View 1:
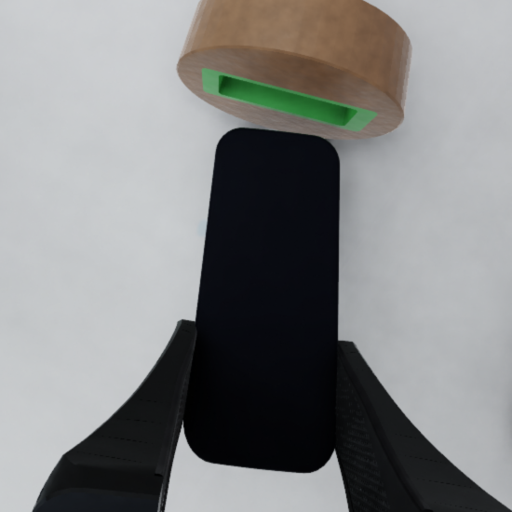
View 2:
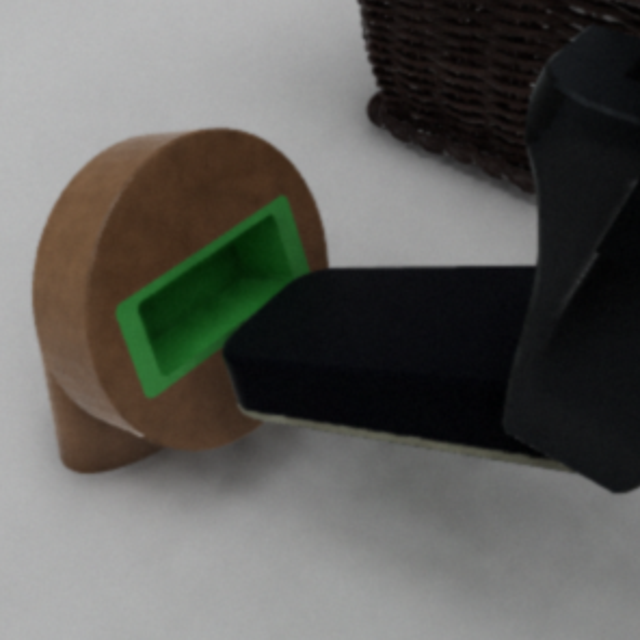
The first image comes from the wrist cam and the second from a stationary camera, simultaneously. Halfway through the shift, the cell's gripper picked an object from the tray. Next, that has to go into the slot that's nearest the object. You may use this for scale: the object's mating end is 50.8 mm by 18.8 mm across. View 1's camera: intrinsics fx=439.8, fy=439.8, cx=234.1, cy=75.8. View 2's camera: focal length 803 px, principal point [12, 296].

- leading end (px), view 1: [277, 135]
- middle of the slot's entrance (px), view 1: [284, 101]
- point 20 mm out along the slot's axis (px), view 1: [272, 148]
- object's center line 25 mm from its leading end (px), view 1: [273, 195]
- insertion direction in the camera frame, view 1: [0.26, -0.90, 0.35]
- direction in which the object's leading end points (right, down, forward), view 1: [0.10, -0.92, 0.38]
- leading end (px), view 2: [264, 337]
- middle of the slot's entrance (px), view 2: [220, 293]
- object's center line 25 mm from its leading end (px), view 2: [349, 343]
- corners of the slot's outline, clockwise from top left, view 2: [134, 305], [273, 211], [294, 282], [163, 379]
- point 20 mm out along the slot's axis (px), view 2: [274, 301]
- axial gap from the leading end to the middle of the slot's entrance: 10.7 mm
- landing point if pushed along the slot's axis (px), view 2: [236, 331]
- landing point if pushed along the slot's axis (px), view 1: [282, 111]
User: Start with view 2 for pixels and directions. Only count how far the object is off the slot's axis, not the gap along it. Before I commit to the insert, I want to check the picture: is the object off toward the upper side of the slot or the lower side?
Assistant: It's off toward the lower side in the picture.
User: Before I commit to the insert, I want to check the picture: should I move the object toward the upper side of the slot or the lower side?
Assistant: Move it toward the upper side in the picture.
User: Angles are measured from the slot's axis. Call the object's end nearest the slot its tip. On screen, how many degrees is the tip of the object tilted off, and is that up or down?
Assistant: 6°, down
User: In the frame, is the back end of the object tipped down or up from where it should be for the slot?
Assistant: up
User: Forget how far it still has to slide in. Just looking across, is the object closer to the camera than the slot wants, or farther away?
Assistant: farther away
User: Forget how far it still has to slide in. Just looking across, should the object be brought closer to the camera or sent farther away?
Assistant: closer
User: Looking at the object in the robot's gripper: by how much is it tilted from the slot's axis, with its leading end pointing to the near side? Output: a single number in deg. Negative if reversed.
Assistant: 6
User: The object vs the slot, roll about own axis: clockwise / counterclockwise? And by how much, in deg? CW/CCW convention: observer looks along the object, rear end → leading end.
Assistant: clockwise, 1°
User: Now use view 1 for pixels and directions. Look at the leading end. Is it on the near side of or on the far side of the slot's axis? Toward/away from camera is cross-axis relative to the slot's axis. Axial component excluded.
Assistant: far side
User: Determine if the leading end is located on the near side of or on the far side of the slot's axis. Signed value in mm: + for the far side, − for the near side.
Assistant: 13.5
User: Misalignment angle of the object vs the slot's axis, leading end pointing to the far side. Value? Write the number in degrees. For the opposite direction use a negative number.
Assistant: 1
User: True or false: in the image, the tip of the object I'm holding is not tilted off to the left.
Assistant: False
